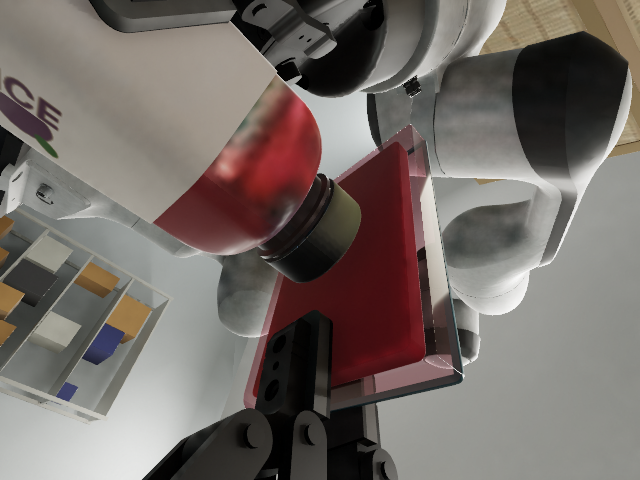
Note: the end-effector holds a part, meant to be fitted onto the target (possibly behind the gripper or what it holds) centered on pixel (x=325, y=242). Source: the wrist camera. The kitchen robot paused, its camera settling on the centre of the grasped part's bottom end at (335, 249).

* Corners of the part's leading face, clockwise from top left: (295, 206), (411, 122), (436, 359), (235, 418)
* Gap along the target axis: 7.0 mm
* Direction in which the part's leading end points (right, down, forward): [-0.70, -0.57, -0.43]
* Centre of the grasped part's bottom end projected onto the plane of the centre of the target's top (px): (324, 240)
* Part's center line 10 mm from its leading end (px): (350, 262)
